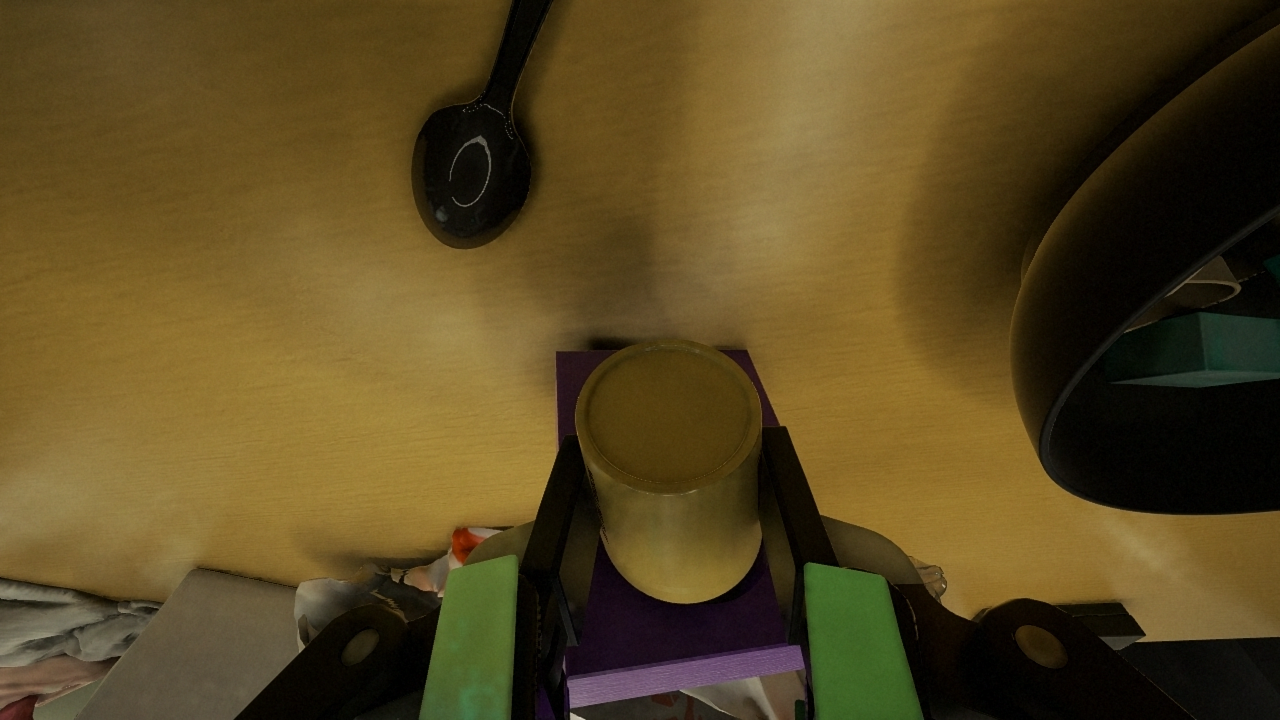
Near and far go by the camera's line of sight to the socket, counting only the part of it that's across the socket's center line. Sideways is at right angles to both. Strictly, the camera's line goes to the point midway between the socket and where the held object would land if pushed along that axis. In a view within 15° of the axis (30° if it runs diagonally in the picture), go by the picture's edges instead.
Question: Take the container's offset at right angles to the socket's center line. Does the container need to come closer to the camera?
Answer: No.
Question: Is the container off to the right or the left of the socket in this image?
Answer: The left
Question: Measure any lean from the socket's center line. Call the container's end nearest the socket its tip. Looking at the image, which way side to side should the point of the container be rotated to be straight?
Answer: Left
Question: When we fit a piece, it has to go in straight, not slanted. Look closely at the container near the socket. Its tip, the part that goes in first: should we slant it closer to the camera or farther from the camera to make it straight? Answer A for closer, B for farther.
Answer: A
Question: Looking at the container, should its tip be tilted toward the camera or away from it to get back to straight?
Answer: toward
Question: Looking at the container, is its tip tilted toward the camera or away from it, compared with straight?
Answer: away
